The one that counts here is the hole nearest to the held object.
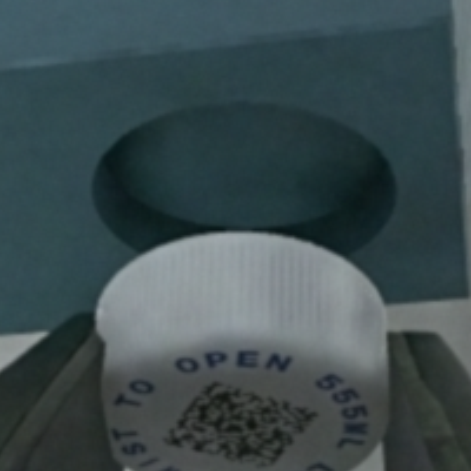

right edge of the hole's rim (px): [396, 200]
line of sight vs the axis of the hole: 55°
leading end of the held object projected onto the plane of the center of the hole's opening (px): [243, 178]
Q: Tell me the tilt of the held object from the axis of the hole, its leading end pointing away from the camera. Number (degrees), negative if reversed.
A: 8
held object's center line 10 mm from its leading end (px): [240, 406]
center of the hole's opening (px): [244, 198]
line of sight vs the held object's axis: 53°
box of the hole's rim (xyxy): [91, 102, 396, 277]
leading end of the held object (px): [241, 326]
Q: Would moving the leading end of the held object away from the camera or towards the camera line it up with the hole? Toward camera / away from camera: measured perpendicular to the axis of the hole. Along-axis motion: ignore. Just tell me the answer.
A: away
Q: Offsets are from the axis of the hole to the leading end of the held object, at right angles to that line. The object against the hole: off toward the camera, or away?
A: toward the camera
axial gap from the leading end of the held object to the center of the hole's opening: 19.0 mm
